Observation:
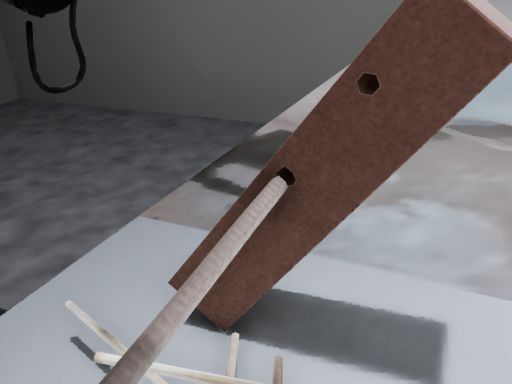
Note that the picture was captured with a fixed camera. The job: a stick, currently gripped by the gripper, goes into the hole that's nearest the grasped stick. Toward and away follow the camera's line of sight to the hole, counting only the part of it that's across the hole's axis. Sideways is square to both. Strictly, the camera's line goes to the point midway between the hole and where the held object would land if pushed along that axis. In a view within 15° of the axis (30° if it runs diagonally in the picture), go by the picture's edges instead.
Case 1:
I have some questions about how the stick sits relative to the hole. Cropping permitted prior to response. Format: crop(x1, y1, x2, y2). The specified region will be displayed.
crop(210, 130, 310, 230)
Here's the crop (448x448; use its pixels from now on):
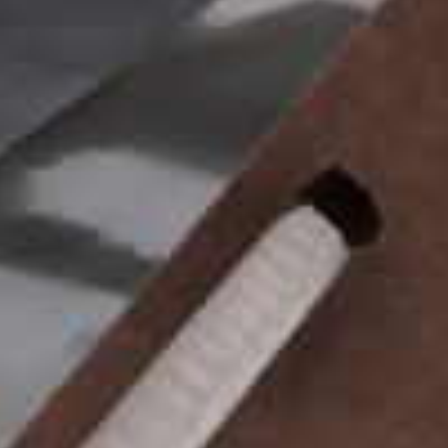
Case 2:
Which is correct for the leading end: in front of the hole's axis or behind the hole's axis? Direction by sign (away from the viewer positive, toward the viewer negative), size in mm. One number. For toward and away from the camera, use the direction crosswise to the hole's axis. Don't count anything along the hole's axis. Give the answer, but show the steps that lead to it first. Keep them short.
Leading end at (306, 247), hole at (335, 214)
Gap along the axis ≈ 1.7 mm
Pushed straight in, it lands at (314, 239)
Its miss has a component of 32.4 px away from the viewer
Scale that way ≈ 10.58 px/mm
Offset = 32.4 / 10.58 = 3.1 mm
=> +3.1
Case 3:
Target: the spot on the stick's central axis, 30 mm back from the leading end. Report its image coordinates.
(160, 426)
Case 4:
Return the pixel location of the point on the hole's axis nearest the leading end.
(328, 223)
